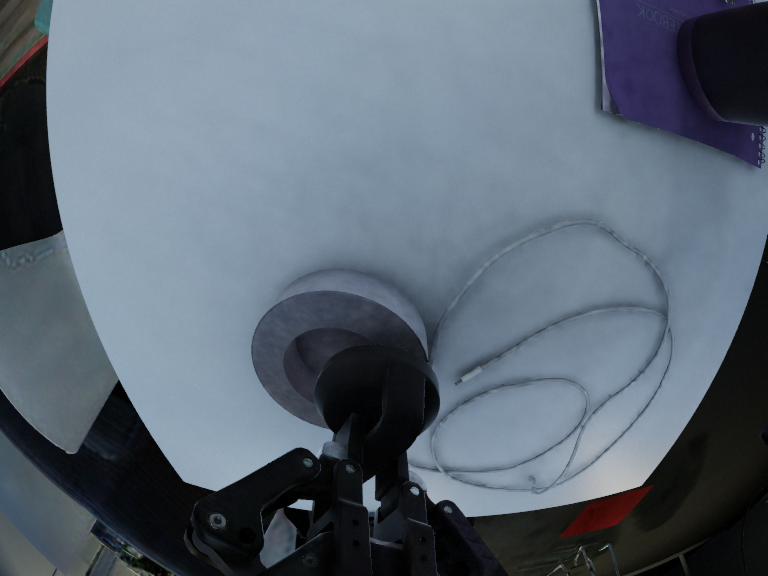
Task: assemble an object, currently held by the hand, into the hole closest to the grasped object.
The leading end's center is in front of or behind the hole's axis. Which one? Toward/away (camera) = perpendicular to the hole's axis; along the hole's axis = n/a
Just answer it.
In front

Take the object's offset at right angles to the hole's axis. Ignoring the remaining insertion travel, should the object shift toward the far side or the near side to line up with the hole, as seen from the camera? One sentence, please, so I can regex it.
It should shift toward the far side.

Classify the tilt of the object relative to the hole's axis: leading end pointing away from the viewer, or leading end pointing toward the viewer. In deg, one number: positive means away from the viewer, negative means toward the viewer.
-1

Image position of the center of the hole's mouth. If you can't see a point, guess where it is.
[336, 373]

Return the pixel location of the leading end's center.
[377, 391]

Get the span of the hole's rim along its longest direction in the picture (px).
110

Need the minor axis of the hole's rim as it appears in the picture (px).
81

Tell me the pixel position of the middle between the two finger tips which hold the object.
[370, 434]

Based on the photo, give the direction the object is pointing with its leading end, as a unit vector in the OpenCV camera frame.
[0.08, -0.44, 0.89]

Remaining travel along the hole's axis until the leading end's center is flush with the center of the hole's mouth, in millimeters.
21.2 mm

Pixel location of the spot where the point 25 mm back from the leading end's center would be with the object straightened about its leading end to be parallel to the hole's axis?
[374, 420]

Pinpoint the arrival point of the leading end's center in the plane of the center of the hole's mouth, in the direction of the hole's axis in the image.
[380, 370]
